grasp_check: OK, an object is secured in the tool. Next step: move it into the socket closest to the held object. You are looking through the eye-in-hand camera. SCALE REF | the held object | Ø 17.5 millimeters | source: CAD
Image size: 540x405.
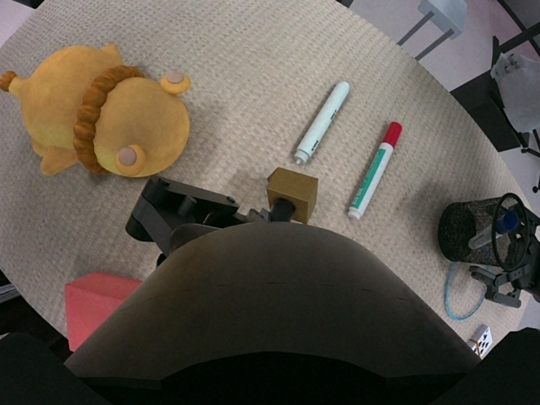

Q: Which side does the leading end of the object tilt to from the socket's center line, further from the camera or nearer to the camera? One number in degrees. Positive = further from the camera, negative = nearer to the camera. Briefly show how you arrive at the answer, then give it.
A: If it were straight, the object would be seen about 62° from end-on
It's seen about 35° from end-on
Its back end leans 62 - 35 = 27° nearer to the camera, so its leading end points further from the camera
Final answer: 27

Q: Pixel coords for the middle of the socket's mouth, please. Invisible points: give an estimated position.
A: (284, 205)

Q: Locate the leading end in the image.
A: (282, 210)

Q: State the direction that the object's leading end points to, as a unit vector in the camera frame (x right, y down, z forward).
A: [0.26, -0.50, 0.83]

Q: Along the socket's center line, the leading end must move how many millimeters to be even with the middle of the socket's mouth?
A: 5.0 mm

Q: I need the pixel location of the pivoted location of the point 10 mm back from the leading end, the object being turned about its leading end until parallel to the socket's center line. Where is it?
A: (277, 220)

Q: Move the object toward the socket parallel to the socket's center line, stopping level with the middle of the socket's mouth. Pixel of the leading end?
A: (285, 205)
